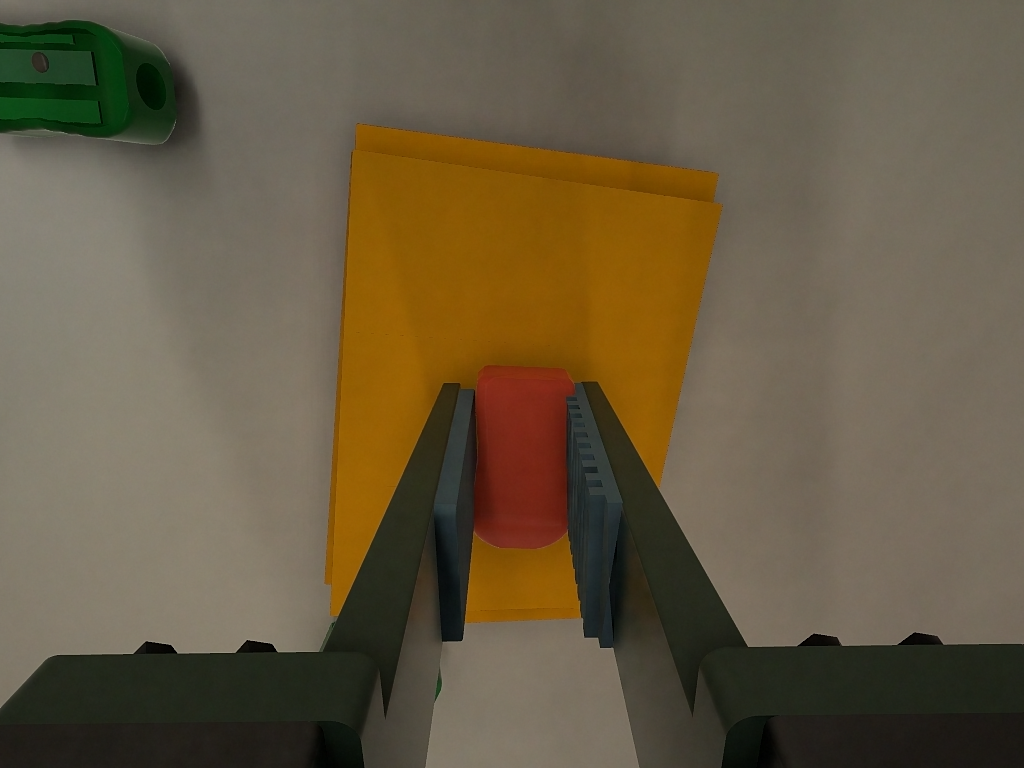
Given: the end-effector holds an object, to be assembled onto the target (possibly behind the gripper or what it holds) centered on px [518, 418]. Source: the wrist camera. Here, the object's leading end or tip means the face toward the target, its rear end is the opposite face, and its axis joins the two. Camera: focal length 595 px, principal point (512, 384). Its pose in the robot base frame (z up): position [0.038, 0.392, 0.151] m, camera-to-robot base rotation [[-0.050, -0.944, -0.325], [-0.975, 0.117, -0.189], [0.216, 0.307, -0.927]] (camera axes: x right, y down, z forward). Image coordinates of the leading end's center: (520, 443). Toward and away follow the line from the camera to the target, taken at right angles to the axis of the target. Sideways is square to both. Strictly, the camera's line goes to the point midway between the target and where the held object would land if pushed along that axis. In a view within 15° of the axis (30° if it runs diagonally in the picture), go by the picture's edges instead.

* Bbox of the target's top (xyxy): [331, 158, 712, 615]
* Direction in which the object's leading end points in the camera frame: [-0.02, -0.29, 0.96]
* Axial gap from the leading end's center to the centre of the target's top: 4.7 mm
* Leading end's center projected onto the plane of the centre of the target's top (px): (515, 435)
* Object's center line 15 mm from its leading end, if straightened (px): (537, 475)
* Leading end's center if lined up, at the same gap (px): (523, 426)

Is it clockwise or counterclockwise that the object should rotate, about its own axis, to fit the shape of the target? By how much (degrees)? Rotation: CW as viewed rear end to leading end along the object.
Clockwise, 4.5°

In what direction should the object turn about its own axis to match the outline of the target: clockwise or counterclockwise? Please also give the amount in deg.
Clockwise, 4.5°

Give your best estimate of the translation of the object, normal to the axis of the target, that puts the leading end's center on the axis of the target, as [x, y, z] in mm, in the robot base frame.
[4.0, -0.8, 0.0]

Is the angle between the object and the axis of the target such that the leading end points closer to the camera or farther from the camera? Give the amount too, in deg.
Farther, 6.9°

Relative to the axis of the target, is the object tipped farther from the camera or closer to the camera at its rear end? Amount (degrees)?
Closer, 6.9°

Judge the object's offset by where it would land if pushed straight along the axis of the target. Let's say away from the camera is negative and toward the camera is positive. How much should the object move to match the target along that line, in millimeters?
+3.2 mm

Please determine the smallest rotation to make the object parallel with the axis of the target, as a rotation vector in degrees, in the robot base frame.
[11, -2, 0]

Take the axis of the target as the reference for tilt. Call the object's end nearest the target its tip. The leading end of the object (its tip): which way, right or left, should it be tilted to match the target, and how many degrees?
Left, 9.0°

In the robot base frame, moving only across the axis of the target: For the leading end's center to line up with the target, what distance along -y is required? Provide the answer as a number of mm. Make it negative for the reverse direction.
0.8

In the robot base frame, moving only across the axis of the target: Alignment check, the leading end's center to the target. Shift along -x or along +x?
+x

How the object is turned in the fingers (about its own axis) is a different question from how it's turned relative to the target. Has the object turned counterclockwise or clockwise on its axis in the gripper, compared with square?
Clockwise
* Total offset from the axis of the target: 4.1 mm
